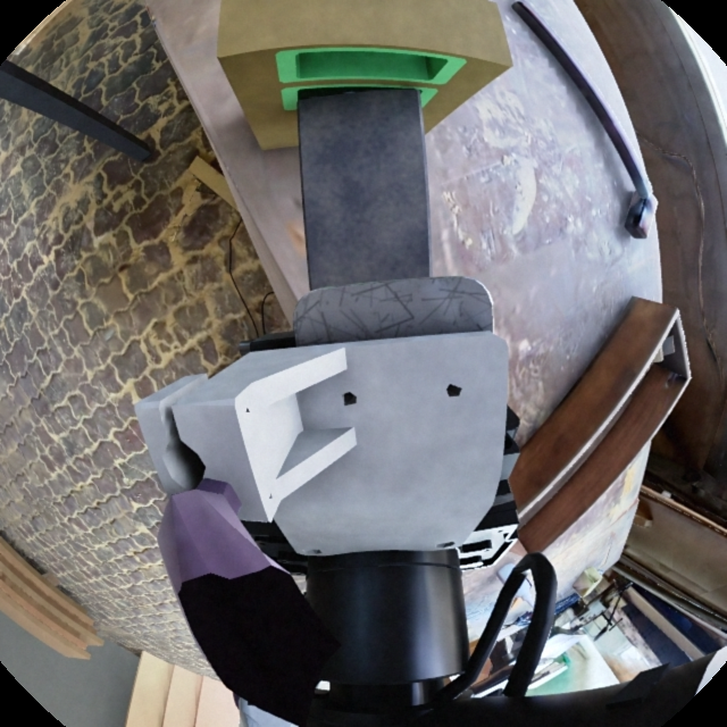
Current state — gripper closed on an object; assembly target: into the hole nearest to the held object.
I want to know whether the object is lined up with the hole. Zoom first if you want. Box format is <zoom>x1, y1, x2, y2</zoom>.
<zoom>150, 0, 460, 310</zoom>
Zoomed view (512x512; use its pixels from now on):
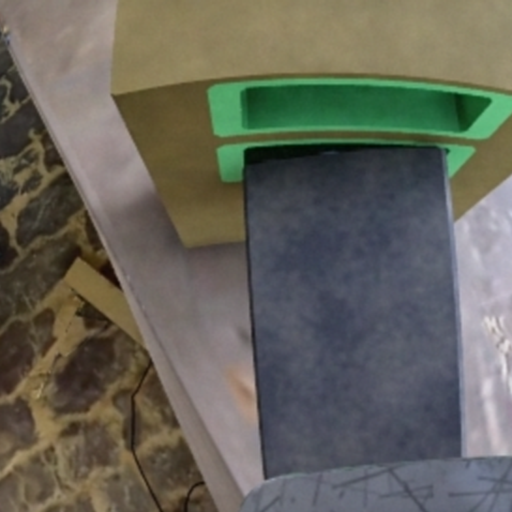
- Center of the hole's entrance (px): (345, 158)
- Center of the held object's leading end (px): (345, 161)
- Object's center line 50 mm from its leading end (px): (355, 312)
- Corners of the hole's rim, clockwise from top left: (242, 147), (452, 148), (430, 174), (244, 177)
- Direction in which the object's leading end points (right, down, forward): [-0.06, -0.93, -0.36]
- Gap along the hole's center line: 1.2 mm
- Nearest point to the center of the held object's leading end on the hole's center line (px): (345, 161)
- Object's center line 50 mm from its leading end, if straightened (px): (358, 312)
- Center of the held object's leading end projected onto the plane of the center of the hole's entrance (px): (344, 158)
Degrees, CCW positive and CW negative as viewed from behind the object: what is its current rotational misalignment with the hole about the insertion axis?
14°
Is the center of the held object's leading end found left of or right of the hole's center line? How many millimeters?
Left, 0.1 mm
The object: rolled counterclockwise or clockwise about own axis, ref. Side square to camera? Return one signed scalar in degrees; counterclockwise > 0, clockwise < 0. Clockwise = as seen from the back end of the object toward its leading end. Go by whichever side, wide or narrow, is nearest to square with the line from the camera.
4
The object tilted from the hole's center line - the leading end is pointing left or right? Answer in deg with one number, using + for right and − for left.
1
